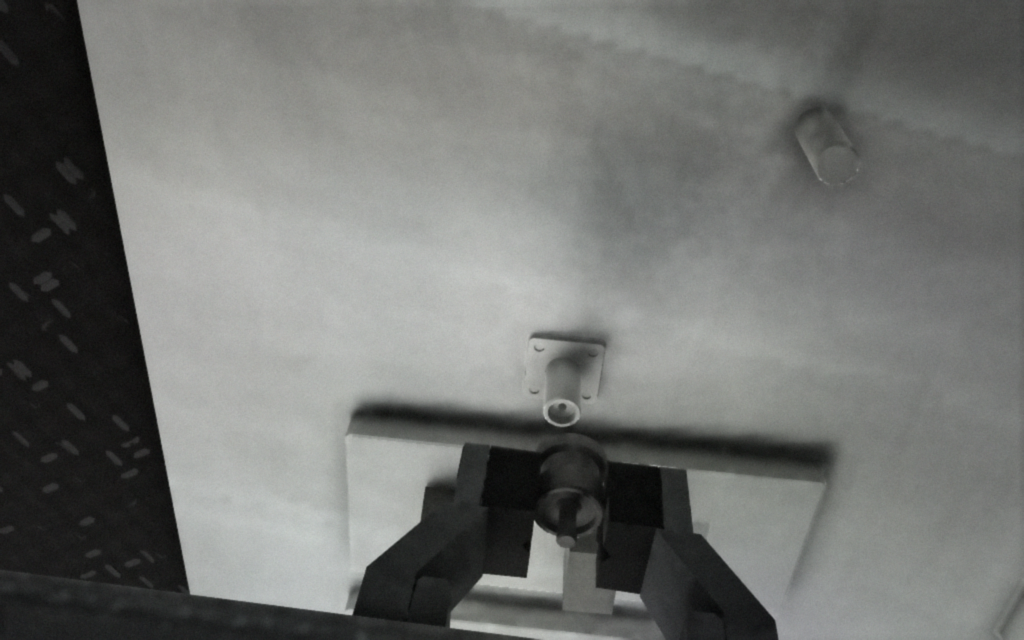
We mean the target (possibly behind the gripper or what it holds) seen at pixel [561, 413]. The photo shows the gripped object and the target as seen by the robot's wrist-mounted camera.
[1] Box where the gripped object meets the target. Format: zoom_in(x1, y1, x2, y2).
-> zoom_in(440, 350, 730, 640)
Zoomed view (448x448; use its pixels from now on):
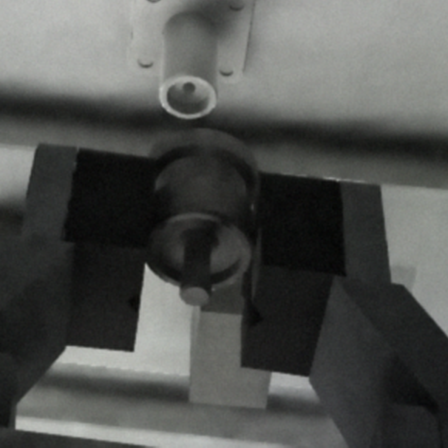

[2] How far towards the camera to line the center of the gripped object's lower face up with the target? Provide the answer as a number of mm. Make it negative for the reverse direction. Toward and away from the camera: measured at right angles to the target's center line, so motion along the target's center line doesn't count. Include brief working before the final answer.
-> Leading end at (201, 169), target at (188, 97)
Gap along the axis ≈ 17.8 mm
Pushed straight on, it lands at (203, 83)
Its miss has a component of 14.5 px closer to the camera
Scale that way ≈ 5.54 px/mm
Offset = 14.5 / 5.54 = 2.6 mm
Final answer: -2.6

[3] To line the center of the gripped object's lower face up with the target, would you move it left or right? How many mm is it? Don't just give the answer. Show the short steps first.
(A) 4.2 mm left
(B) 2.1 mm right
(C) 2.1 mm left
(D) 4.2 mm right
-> Leading end at (201, 169), target at (188, 97)
Gap along the axis ≈ 17.8 mm
Pushed straight on, it lands at (203, 83)
Its miss has a component of 14.6 px right
Scale that way ≈ 7.12 px/mm
Offset = 14.6 / 7.12 = 2.1 mm
Final answer: C
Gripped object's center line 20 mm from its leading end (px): (195, 284)
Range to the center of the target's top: 19.5 cm
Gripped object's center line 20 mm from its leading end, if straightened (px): (199, 286)
